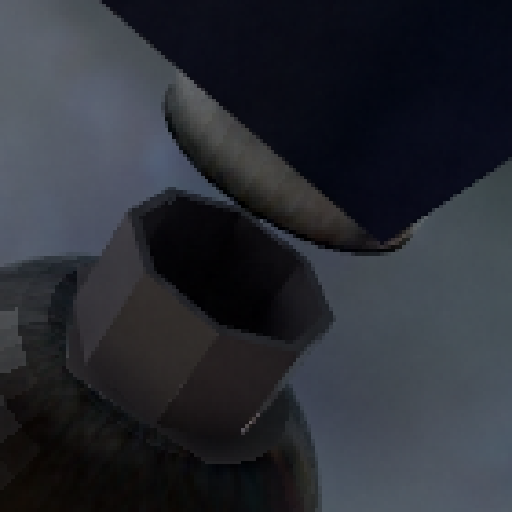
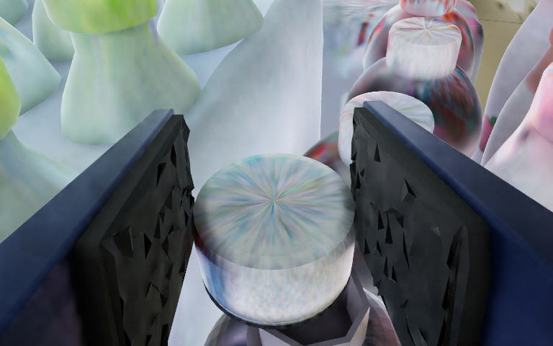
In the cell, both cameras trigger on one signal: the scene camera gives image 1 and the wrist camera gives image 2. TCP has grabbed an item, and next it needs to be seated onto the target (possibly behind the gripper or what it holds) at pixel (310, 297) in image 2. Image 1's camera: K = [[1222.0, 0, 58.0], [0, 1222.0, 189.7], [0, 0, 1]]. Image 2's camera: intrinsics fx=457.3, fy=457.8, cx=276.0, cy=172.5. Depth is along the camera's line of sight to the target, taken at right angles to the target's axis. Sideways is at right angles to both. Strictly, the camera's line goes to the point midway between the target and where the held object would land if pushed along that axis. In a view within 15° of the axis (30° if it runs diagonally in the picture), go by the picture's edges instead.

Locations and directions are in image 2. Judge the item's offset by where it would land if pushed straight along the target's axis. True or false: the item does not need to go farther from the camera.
True

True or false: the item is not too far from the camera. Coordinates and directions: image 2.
False

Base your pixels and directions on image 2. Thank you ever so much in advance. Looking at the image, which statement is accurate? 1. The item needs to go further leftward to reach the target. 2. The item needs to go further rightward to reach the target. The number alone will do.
2

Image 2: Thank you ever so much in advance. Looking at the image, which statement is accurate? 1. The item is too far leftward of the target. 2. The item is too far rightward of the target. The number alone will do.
1
